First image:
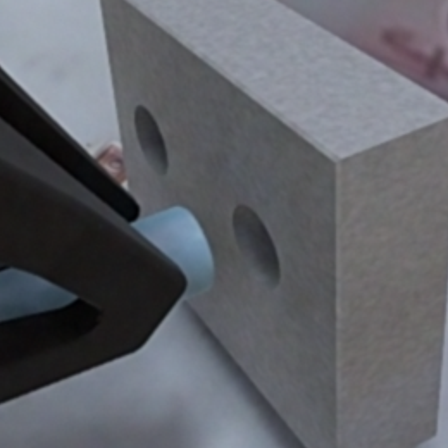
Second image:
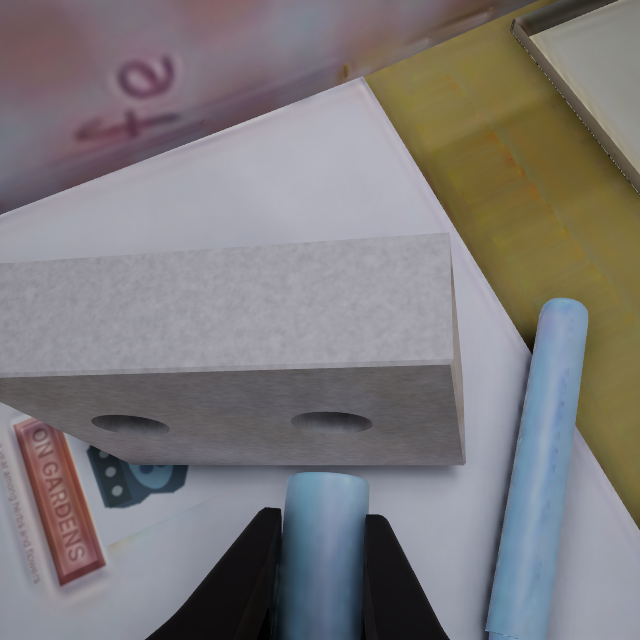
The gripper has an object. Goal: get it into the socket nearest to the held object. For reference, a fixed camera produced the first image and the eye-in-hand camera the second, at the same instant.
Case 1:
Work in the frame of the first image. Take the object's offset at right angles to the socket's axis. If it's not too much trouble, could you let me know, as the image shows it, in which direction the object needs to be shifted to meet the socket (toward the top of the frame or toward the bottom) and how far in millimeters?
Toward the bottom of the frame, 3.7 mm
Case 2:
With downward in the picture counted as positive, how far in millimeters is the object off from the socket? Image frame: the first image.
-3.7 mm
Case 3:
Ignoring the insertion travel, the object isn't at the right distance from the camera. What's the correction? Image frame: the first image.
Move it farther from the camera.
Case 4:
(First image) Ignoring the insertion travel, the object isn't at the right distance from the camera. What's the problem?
It's too close to the camera.
